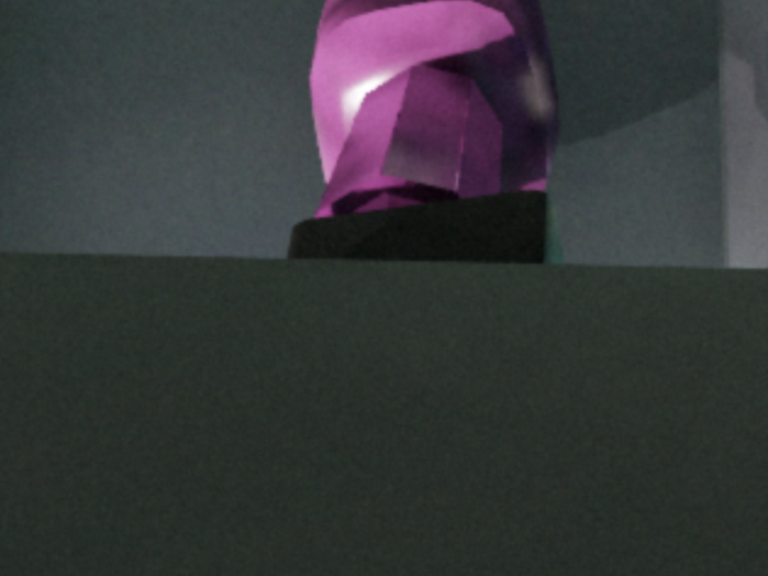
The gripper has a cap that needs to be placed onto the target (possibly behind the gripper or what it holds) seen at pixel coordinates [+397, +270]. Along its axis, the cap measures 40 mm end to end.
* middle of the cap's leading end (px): [441, 322]
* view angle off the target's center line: 21°
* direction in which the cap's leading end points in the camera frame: [0.05, -0.30, 0.95]
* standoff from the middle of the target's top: 3.2 mm
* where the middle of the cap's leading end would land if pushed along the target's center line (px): [443, 306]

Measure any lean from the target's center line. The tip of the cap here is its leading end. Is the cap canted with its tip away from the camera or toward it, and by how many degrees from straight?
Tip toward the camera, 9°

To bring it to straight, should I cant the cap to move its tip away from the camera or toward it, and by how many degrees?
Tip away from the camera, 9°

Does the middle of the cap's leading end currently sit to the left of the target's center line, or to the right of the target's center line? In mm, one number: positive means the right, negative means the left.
3.9

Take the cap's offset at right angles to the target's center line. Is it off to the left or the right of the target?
right

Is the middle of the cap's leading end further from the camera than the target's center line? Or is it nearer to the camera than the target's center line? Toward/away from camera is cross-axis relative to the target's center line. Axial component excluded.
further

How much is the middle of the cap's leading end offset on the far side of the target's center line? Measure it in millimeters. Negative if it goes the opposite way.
2.2

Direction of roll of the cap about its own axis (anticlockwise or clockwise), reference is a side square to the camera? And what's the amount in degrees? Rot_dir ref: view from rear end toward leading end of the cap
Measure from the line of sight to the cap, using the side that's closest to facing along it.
anticlockwise, 15°
